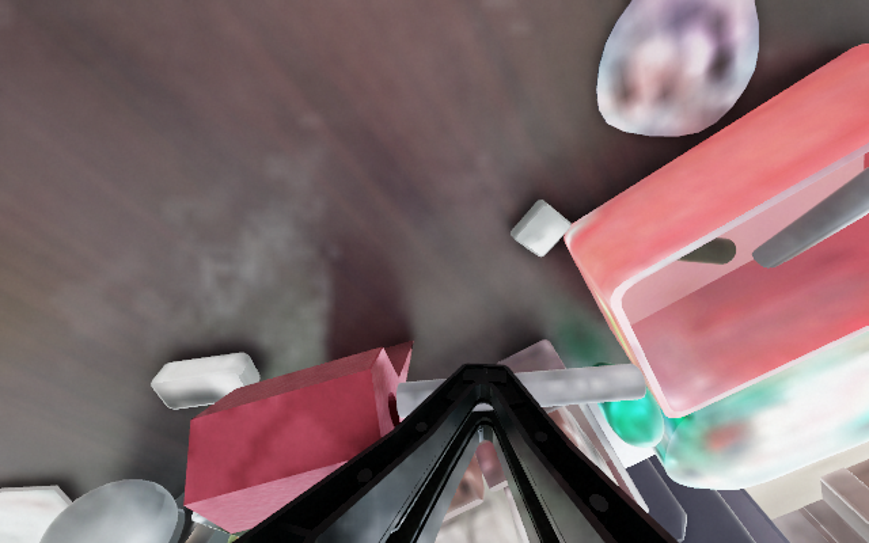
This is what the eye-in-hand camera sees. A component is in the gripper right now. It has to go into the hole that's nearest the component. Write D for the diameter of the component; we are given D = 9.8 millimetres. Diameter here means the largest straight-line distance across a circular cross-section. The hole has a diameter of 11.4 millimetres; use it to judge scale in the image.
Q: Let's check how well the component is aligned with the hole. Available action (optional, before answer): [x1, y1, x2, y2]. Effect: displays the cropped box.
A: [320, 340, 460, 480]
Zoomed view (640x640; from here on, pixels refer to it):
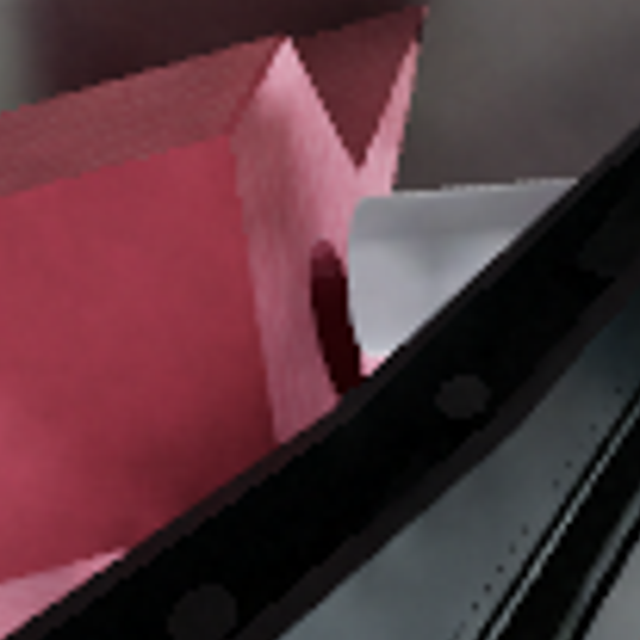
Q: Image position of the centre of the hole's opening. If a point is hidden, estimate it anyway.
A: [337, 322]
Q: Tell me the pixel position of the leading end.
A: [358, 275]
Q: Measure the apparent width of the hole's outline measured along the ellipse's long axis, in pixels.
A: 181 px
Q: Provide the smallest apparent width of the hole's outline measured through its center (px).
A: 44 px
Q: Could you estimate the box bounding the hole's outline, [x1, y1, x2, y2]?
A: [309, 235, 364, 412]
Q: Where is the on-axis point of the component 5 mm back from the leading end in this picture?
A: [434, 269]
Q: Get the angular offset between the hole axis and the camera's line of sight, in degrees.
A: 75.6°
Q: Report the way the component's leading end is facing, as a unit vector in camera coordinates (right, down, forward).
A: [-1.00, 0.09, 0.03]
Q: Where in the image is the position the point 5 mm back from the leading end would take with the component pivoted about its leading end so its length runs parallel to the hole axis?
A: [431, 255]
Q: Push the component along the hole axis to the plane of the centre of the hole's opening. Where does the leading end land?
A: [317, 286]
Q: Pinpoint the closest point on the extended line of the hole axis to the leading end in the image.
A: [377, 311]
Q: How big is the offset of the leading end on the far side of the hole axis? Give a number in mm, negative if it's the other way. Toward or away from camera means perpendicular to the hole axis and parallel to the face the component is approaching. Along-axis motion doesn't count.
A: -3.3
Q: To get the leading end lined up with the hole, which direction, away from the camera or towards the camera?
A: away
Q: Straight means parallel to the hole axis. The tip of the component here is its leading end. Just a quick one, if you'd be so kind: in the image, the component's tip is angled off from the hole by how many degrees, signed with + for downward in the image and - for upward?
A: -10.3°
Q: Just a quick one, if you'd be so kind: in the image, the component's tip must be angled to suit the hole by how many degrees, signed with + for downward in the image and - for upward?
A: +10.3°
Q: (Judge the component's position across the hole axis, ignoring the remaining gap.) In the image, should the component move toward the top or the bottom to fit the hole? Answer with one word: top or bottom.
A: bottom
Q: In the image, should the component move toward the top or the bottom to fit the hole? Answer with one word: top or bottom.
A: bottom
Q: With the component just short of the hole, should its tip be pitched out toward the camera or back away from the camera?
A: Back away from the camera
